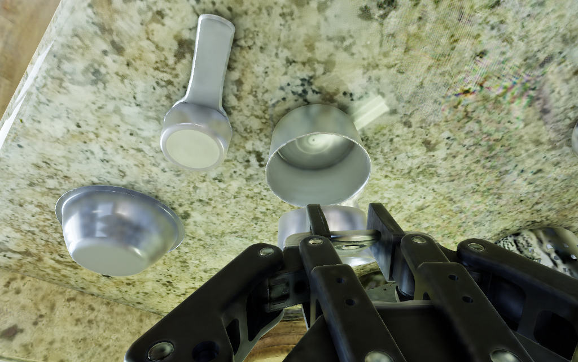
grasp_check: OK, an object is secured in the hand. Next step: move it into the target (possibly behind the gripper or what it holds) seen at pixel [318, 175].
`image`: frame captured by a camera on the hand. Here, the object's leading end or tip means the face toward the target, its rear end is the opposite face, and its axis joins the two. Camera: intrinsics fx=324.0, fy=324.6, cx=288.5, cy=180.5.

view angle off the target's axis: 45.7 degrees
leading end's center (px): [321, 216]
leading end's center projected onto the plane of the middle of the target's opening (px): [317, 182]
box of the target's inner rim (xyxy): [267, 134, 370, 207]
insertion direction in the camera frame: [-0.02, -0.72, 0.69]
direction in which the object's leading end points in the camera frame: [-0.04, -0.93, 0.35]

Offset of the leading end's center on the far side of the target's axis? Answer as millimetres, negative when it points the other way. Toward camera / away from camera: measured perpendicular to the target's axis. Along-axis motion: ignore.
9.0
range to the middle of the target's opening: 26.6 cm

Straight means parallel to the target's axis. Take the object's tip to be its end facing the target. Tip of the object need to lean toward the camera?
No

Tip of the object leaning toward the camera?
Yes

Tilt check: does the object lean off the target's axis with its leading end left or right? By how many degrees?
2.2 degrees right
